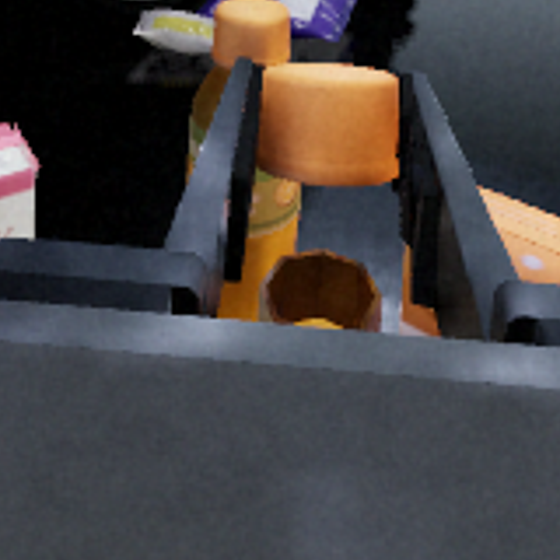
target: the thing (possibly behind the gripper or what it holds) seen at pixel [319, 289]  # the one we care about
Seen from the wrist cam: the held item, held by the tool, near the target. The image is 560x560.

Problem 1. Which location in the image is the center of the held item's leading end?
[326, 165]
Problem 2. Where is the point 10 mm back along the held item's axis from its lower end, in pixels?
[328, 116]
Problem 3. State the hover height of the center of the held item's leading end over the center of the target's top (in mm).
23 mm
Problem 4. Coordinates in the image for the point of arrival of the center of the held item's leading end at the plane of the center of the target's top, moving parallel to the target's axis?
[320, 266]
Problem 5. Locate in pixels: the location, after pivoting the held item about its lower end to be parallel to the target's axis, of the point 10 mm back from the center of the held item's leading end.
[329, 121]
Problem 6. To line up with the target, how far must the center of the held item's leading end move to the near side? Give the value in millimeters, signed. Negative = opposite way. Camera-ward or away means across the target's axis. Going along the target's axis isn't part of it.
7
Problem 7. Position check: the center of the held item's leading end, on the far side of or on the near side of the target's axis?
Far side
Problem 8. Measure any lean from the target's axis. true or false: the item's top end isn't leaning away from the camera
false
